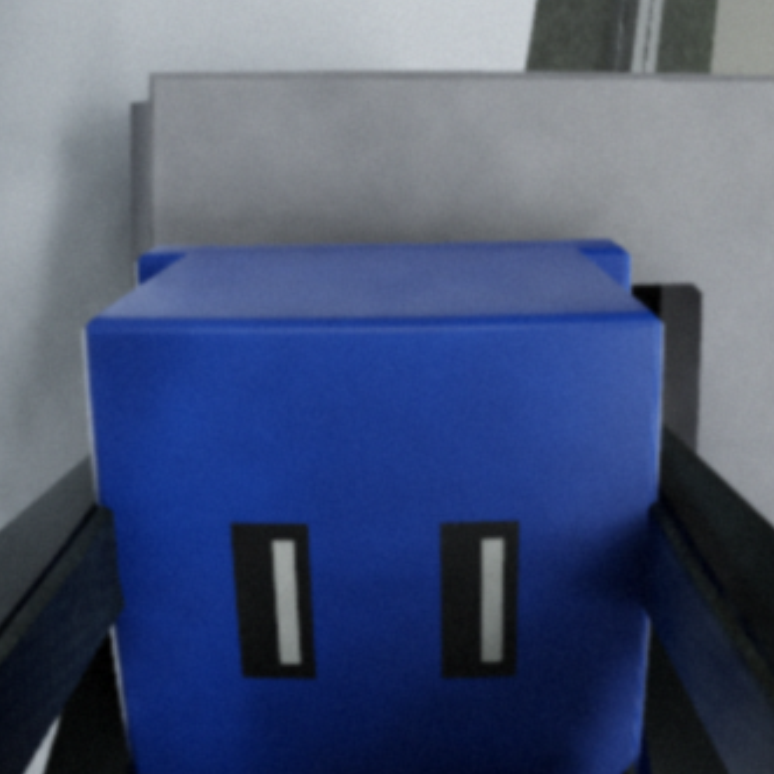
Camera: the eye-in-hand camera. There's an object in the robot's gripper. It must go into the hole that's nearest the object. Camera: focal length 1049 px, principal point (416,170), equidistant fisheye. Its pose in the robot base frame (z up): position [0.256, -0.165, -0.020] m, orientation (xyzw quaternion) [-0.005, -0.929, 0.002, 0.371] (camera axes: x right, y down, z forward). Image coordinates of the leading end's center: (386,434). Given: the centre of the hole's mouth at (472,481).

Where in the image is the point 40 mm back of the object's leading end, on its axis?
(377,582)
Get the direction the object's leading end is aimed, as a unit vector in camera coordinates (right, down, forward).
[-0.01, -0.06, 1.00]
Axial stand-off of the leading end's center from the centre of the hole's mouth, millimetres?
2.5 mm
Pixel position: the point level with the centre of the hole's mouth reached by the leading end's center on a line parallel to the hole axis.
(387,429)
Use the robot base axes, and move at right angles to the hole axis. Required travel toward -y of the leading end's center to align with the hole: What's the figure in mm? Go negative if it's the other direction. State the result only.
-6.7
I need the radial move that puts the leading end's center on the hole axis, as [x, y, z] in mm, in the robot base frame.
[-7.5, 6.7, 6.9]
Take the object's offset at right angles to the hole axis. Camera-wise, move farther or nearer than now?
Farther
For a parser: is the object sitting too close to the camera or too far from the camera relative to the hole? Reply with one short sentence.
It is too close to the camera.
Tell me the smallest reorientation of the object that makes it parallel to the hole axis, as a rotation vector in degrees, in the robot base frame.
[3, 0, -2]
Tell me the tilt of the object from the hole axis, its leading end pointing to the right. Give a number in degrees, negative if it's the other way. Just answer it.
1
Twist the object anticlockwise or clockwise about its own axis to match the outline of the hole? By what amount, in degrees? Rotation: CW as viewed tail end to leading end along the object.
clockwise, 1°
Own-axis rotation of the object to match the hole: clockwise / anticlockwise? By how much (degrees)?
clockwise, 1°
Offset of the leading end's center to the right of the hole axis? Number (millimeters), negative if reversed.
-9.6
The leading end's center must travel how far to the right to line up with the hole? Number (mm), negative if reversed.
9.6
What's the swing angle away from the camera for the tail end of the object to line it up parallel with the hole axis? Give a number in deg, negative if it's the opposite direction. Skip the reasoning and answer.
-3
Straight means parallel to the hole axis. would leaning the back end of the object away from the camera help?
no
